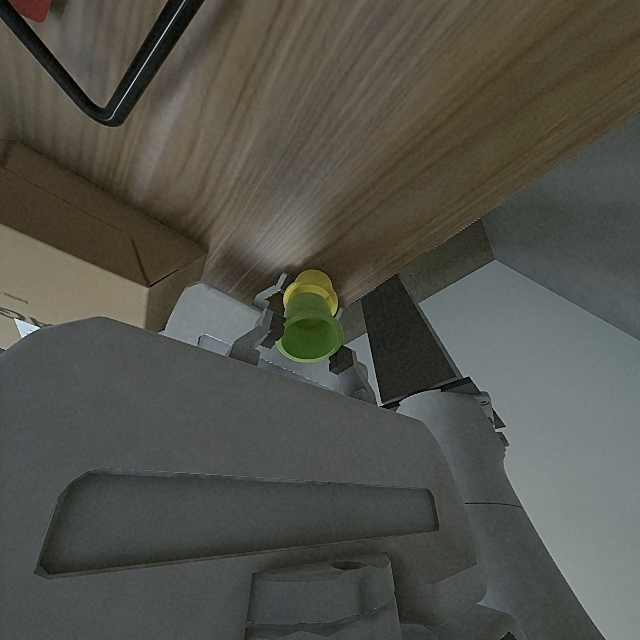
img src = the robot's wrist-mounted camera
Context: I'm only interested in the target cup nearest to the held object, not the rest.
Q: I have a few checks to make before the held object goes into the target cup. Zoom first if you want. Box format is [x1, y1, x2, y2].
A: [240, 240, 360, 360]
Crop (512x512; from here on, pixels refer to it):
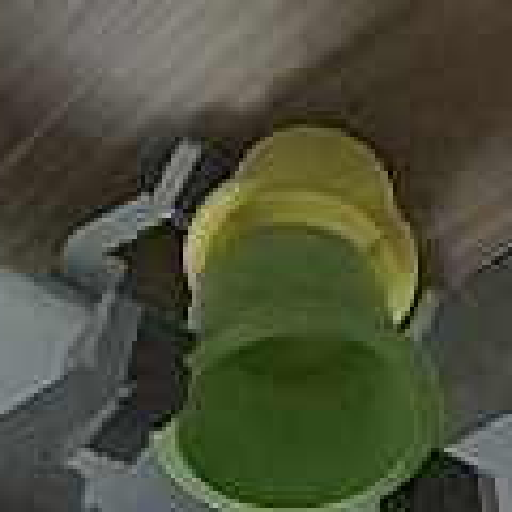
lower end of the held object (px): (288, 304)
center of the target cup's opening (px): (300, 275)
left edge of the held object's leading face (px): (191, 296)
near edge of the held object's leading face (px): (301, 221)
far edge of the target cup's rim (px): (287, 347)
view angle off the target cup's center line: 35°
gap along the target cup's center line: 21 mm
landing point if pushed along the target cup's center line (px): (297, 249)
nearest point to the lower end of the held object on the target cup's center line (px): (291, 331)

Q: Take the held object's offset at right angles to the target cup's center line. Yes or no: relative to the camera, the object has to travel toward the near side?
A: No

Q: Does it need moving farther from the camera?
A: Yes.

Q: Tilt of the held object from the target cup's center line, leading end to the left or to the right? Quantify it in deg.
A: 9° left

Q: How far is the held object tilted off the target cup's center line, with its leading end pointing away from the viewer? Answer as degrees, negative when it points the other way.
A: +2
